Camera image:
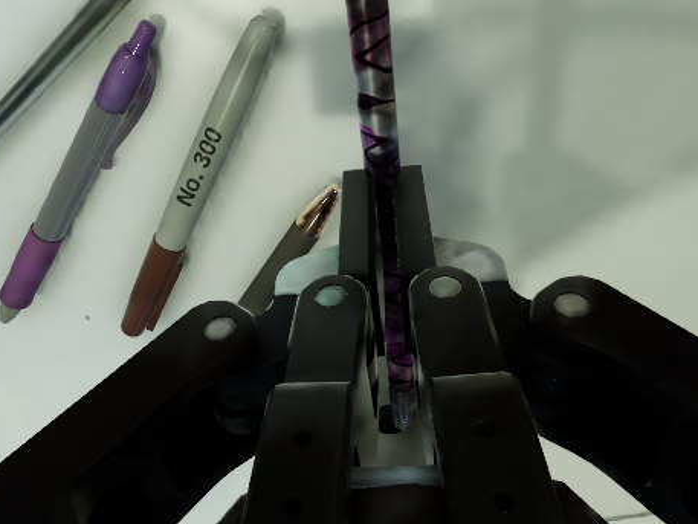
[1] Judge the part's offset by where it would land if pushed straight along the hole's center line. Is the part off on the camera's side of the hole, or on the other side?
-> the camera's side

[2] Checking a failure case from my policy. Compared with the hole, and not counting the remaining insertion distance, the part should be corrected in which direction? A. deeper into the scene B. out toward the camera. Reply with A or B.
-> A

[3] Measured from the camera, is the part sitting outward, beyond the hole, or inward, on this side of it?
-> Inward

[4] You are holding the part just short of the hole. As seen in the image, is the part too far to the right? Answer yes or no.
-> Yes

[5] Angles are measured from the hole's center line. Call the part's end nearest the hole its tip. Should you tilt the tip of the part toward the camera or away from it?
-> toward

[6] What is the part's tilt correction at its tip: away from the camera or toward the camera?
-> The tip needs 4° toward the camera.
